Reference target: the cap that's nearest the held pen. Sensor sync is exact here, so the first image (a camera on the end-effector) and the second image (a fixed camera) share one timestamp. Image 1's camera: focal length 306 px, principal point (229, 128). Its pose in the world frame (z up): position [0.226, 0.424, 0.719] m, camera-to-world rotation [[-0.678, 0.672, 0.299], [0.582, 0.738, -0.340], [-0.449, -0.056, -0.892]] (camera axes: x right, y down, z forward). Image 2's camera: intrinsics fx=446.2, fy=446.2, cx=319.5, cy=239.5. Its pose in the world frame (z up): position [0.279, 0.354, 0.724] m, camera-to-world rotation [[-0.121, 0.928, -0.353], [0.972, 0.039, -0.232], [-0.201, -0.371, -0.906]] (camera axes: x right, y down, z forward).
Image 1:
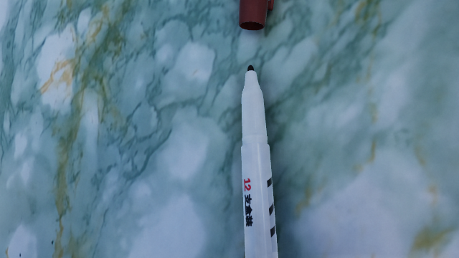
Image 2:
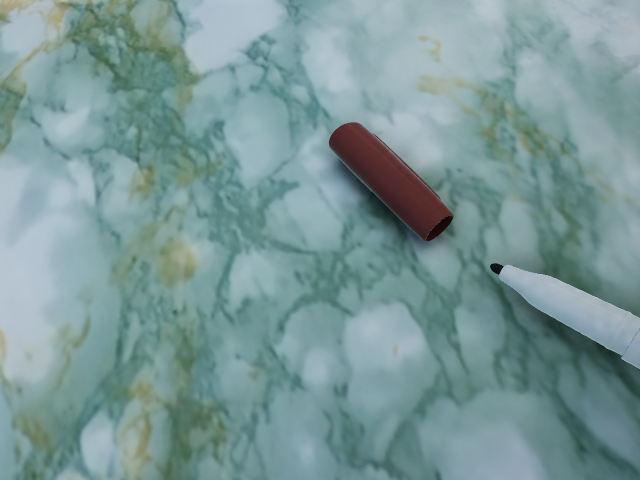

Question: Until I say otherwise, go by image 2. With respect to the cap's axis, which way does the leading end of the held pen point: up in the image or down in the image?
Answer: Down
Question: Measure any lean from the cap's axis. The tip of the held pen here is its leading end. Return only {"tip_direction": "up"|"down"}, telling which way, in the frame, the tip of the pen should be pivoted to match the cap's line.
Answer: {"tip_direction": "up"}
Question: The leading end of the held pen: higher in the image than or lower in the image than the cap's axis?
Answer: Higher
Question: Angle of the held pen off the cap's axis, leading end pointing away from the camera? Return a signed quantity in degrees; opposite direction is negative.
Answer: 9
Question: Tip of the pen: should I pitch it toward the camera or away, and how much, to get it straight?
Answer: Toward, 9°
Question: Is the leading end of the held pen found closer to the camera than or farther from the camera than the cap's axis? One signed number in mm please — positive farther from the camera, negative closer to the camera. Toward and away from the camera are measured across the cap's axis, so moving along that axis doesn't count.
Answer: -2
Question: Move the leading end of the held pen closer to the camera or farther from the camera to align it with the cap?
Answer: Farther
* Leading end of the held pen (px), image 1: (250, 65)
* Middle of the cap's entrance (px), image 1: (251, 26)
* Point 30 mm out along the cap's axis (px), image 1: (246, 101)
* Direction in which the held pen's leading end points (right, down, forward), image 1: [-0.03, -0.95, 0.32]
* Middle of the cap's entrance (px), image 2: (439, 228)
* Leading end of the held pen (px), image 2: (490, 265)
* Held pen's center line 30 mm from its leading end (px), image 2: (619, 331)
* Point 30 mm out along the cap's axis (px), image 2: (525, 313)
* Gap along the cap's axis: 16 mm
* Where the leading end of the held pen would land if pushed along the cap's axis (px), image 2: (444, 221)
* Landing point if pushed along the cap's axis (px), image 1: (253, 23)
